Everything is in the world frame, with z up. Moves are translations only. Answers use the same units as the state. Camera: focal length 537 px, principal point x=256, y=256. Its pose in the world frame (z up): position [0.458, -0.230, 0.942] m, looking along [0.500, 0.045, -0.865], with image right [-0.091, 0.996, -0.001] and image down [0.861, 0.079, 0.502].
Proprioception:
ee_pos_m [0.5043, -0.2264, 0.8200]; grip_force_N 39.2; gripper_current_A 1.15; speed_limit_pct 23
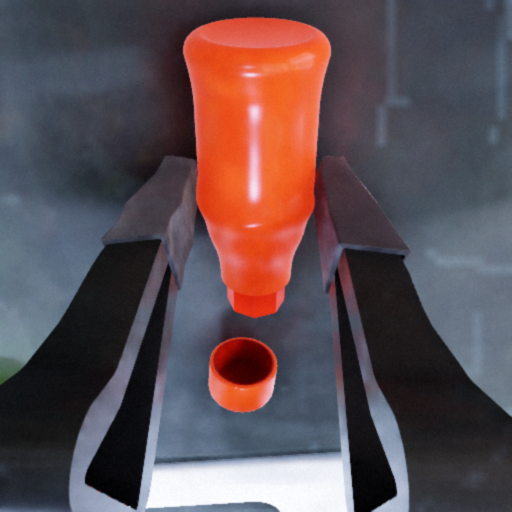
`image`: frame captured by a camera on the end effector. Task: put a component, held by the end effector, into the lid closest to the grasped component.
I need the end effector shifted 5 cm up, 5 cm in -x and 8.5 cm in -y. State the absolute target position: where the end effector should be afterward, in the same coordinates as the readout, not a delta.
[0.4543, -0.3114, 0.8700]

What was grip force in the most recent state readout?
39.2 N

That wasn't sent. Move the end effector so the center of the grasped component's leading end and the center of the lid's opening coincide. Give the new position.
[0.5261, -0.2280, 0.8216]
